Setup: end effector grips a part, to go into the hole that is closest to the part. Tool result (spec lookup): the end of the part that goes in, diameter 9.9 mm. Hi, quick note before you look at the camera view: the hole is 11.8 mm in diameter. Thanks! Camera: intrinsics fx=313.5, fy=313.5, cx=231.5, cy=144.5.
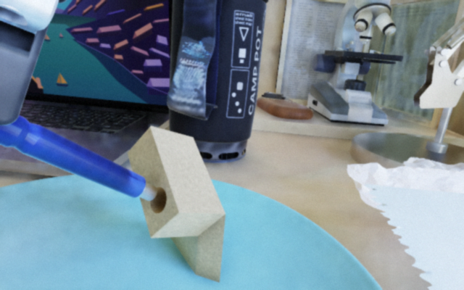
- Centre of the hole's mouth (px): (158, 200)
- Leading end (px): (152, 194)
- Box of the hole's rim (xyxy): [150, 187, 166, 213]
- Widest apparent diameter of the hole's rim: 27 px
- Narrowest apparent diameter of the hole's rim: 16 px
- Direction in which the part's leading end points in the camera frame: [0.53, 0.43, 0.73]
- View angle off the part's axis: 50.7°
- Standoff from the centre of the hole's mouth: 2.0 mm
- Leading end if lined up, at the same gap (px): (154, 199)
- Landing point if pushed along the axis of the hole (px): (156, 194)
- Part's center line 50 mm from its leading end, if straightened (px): (27, 184)
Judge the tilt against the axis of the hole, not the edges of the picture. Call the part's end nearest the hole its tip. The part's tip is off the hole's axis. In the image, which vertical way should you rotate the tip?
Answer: Up
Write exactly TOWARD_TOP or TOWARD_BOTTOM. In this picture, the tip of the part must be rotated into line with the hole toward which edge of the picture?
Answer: TOWARD_TOP
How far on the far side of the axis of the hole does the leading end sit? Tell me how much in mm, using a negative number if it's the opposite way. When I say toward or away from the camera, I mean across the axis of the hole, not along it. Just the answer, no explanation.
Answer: 1.8
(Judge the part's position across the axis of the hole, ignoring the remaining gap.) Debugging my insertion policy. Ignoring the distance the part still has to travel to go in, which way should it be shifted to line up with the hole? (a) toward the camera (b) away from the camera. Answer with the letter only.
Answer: a
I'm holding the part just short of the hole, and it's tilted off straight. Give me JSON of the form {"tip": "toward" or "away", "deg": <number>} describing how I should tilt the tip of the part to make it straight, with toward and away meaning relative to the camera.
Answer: {"tip": "toward", "deg": 5.0}
